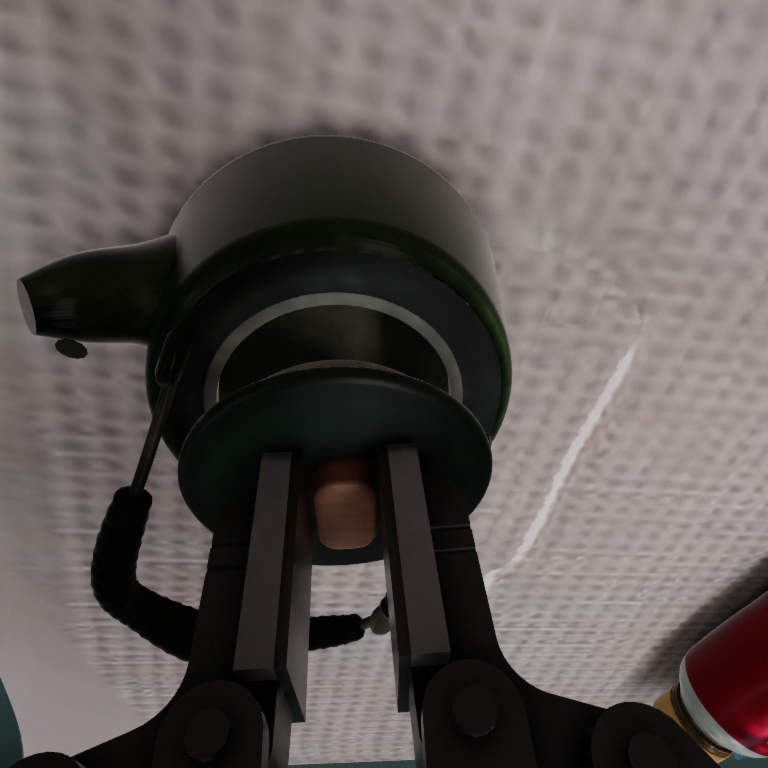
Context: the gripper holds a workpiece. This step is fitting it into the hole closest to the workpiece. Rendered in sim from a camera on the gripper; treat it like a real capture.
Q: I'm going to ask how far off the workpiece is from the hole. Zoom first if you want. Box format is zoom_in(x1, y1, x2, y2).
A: zoom_in(150, 170, 580, 600)
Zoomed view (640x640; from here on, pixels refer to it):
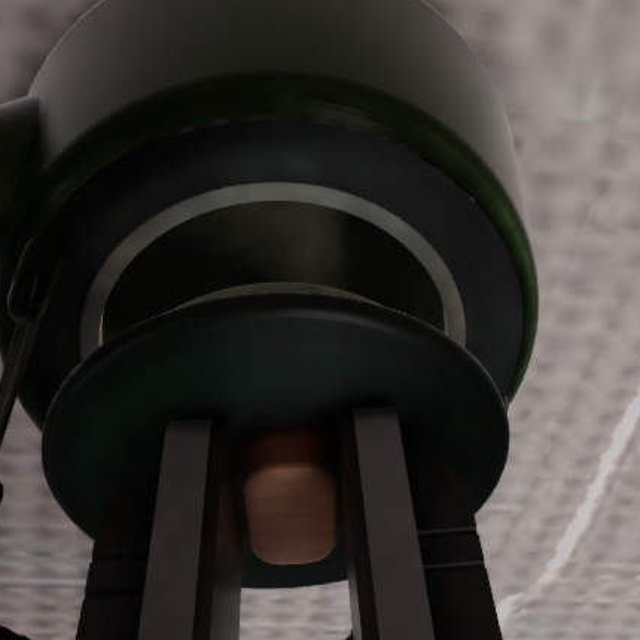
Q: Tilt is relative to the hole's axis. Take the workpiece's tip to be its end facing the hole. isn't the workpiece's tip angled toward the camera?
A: yes
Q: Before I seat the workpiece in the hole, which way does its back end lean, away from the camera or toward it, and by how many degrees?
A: Away from the camera, by 8 degrees.
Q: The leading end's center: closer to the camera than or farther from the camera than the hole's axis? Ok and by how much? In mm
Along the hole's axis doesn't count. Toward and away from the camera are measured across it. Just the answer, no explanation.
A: Closer, 0.2 mm
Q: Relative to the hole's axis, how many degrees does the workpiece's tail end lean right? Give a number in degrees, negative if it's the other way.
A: -1
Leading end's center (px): (280, 400)
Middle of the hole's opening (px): (277, 357)
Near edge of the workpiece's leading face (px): (275, 277)
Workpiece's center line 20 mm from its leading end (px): (282, 520)
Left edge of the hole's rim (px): (99, 364)
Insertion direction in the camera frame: [-0.09, -0.58, 0.81]
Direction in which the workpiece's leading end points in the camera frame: [-0.08, -0.69, 0.72]
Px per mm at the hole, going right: 6.5
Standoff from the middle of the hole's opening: 10.5 mm
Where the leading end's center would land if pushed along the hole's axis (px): (278, 356)
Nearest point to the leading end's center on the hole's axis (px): (278, 402)
